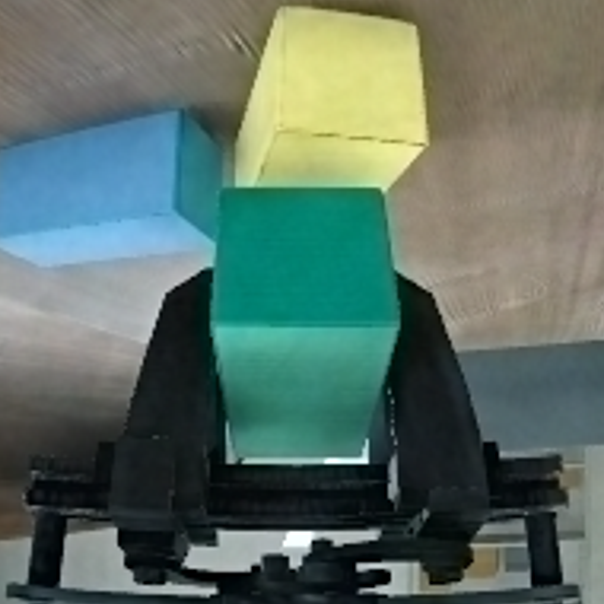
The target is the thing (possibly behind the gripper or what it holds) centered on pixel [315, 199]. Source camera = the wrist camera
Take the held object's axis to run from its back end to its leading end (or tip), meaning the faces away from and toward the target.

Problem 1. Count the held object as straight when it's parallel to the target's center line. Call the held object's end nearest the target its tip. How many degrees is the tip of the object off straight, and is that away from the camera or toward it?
20.1°, away from the camera
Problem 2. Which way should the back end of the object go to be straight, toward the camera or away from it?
Away from the camera, by 20.1°.
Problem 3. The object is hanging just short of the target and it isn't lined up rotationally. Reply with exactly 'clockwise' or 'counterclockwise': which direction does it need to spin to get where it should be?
clockwise
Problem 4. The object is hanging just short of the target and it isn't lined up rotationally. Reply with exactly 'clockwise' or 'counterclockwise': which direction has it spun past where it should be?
counterclockwise
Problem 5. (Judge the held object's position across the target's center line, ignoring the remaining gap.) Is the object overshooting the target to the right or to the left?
left
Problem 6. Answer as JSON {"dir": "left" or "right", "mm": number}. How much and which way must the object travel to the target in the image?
{"dir": "right", "mm": 3.7}
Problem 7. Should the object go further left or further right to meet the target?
right
